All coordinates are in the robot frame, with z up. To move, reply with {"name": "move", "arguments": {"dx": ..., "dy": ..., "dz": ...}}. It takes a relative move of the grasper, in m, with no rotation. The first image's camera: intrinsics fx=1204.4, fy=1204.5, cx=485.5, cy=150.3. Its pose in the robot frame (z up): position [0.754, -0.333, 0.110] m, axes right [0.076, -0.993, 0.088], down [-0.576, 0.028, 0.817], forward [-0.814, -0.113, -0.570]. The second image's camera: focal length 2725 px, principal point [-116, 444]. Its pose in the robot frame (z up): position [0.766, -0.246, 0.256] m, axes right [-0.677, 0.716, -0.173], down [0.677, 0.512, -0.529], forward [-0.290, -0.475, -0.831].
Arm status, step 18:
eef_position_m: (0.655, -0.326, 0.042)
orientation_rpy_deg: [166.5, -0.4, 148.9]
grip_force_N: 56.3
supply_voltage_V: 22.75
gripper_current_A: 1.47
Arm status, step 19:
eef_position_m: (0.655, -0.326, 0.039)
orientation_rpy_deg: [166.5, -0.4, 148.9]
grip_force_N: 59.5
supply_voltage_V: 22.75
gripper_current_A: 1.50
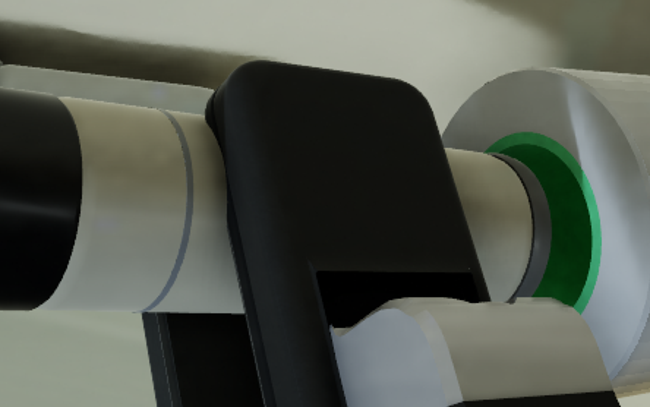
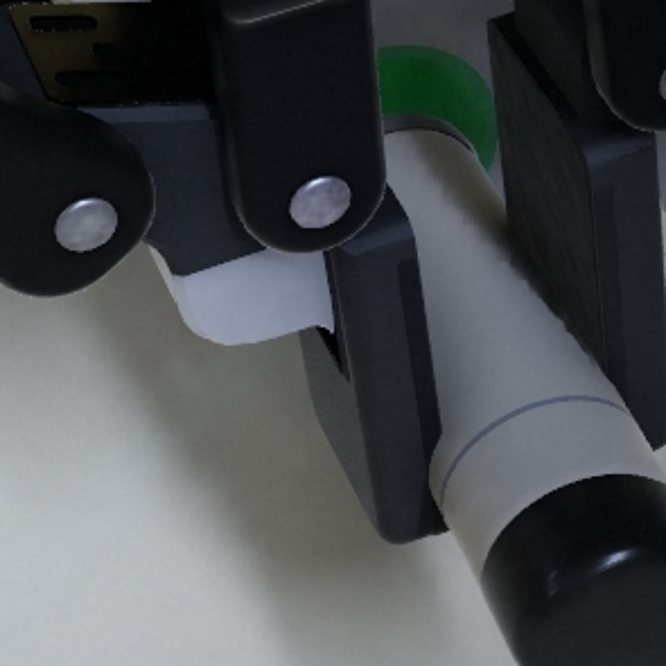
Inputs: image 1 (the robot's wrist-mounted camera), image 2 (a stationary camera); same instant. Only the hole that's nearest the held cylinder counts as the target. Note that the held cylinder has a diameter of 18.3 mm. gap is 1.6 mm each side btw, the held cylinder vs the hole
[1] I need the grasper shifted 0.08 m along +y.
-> {"name": "move", "arguments": {"dx": 0.000, "dy": 0.080, "dz": 0.000}}
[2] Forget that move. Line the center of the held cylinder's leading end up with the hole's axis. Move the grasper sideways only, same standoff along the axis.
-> {"name": "move", "arguments": {"dx": -0.001, "dy": 0.001, "dz": -0.001}}
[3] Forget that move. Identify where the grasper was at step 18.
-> (0.655, -0.326, 0.042)
